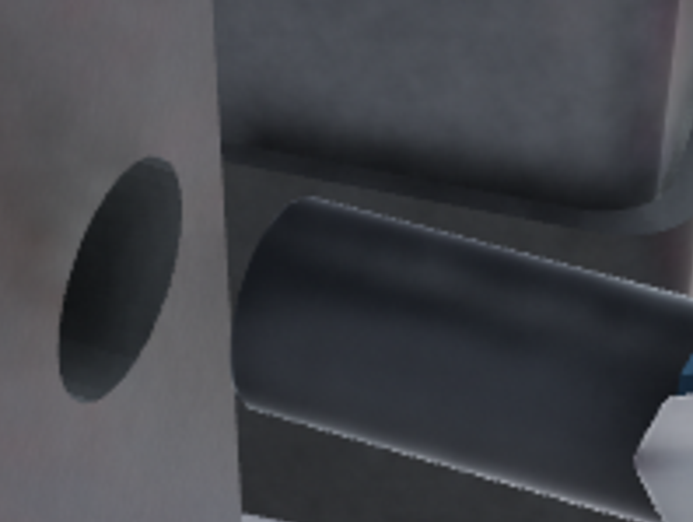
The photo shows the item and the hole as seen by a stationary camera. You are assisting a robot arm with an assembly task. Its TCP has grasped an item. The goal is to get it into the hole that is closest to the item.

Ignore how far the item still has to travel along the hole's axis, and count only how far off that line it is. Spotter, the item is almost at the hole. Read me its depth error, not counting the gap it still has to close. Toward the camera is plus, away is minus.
-5 mm

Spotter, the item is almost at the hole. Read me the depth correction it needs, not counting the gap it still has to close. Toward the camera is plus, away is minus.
+5 mm

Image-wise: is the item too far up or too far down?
Too far up

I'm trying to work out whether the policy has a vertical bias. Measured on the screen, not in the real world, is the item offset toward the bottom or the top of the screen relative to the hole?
Top

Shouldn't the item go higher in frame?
No

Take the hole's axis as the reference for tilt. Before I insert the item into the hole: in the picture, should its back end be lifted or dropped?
Dropped
